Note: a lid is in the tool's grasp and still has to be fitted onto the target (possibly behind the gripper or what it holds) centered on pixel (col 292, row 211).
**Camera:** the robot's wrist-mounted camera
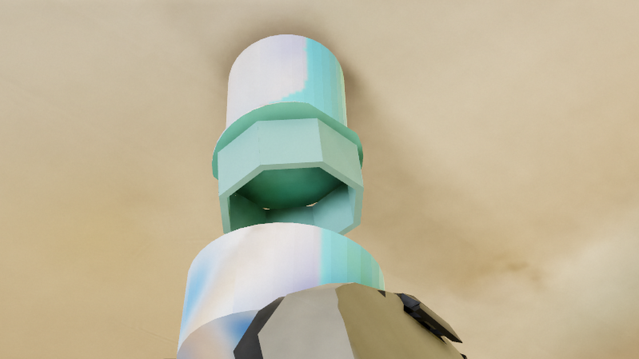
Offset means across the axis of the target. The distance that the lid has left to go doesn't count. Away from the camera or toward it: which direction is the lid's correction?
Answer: Away from the camera.

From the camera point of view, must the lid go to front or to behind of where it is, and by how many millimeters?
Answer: To behind, 15.2 mm

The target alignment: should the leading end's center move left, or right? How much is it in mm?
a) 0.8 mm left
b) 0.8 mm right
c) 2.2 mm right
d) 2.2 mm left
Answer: c

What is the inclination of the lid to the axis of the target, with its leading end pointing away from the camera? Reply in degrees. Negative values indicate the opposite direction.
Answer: -1.7

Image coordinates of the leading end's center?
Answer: (284, 289)

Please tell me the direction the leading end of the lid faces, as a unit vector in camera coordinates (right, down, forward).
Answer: [-0.01, -0.81, 0.59]

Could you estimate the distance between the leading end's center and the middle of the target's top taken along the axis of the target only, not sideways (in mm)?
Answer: 27.4 mm

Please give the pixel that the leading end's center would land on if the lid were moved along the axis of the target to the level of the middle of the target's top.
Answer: (275, 155)

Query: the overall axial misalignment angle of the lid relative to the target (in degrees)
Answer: 5.5 degrees
